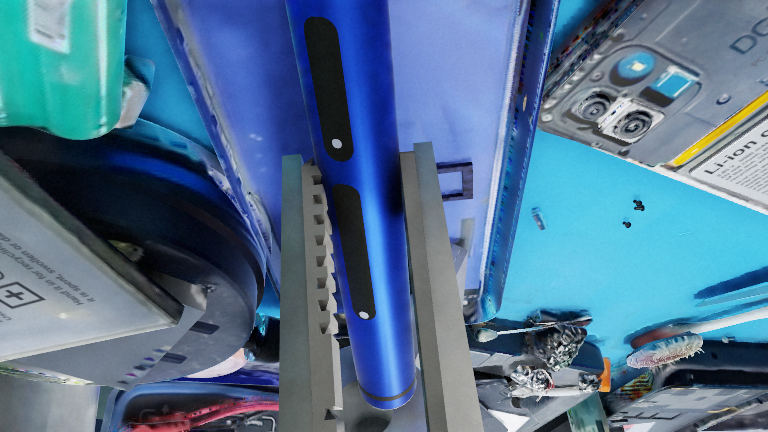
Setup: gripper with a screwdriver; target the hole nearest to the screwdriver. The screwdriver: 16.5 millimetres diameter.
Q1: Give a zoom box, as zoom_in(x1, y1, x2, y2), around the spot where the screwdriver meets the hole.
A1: zoom_in(300, 180, 550, 430)
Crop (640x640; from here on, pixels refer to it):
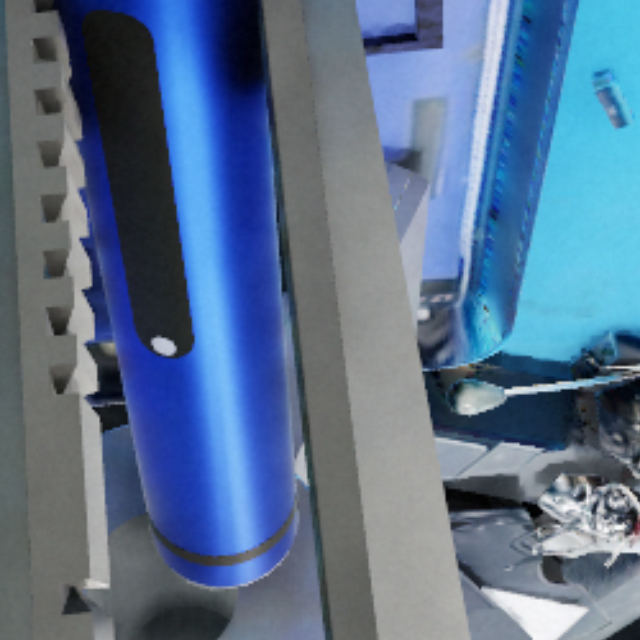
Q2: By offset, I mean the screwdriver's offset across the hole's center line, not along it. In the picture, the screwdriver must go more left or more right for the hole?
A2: More left
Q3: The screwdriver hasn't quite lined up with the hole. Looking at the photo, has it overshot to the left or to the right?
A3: It has overshot to the right.
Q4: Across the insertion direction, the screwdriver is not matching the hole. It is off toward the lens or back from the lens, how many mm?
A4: Back from the lens, 3.0 mm.
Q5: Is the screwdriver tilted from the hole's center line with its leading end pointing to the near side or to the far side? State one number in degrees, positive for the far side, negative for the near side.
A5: -13
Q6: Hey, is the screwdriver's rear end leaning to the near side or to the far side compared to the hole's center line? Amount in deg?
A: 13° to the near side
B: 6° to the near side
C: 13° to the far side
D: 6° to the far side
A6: C
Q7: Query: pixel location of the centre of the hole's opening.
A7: (162, 585)
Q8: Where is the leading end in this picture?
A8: (225, 529)
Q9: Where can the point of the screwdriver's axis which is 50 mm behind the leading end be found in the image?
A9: (184, 217)
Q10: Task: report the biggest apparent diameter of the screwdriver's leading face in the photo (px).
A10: 144 px
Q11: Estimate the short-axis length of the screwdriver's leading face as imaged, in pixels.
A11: 126 px
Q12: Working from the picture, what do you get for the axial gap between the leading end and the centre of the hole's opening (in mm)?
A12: 4.2 mm
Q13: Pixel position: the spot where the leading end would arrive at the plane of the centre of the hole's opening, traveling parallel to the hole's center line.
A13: (227, 541)
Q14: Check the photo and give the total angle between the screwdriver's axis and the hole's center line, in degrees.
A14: 13°
